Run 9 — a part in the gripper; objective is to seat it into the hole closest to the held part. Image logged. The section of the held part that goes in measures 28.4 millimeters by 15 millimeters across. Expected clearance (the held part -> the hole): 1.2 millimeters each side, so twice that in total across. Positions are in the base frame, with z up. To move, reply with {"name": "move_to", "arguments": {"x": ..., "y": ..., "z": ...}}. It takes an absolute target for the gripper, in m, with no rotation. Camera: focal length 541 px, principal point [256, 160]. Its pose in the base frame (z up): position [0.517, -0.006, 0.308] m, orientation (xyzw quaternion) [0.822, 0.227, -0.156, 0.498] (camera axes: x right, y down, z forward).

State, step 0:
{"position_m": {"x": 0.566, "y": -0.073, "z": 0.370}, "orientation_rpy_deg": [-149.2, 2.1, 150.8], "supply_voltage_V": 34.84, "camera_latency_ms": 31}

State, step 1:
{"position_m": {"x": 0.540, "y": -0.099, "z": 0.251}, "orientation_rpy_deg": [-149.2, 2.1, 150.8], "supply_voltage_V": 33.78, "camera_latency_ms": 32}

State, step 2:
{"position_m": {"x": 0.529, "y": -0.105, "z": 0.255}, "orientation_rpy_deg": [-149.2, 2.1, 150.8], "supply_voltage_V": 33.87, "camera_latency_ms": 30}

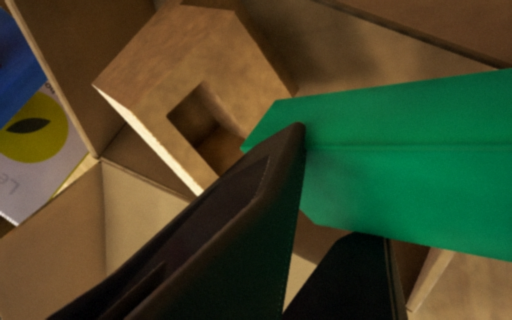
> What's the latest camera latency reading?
30 ms

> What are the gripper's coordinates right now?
{"x": 0.529, "y": -0.105, "z": 0.255}

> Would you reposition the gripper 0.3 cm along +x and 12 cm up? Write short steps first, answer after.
Now at {"x": 0.529, "y": -0.105, "z": 0.255}
Move by {"x": 0.003, "y": 0.000, "z": 0.120}
x: 0.529 + 0.003 = 0.532
y: -0.105 + 0.000 = -0.105
z: 0.255 + 0.120 = 0.375
So: {"name": "move_to", "arguments": {"x": 0.532, "y": -0.105, "z": 0.375}}

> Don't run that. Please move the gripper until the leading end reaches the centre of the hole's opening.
{"name": "move_to", "arguments": {"x": 0.502, "y": -0.152, "z": 0.235}}
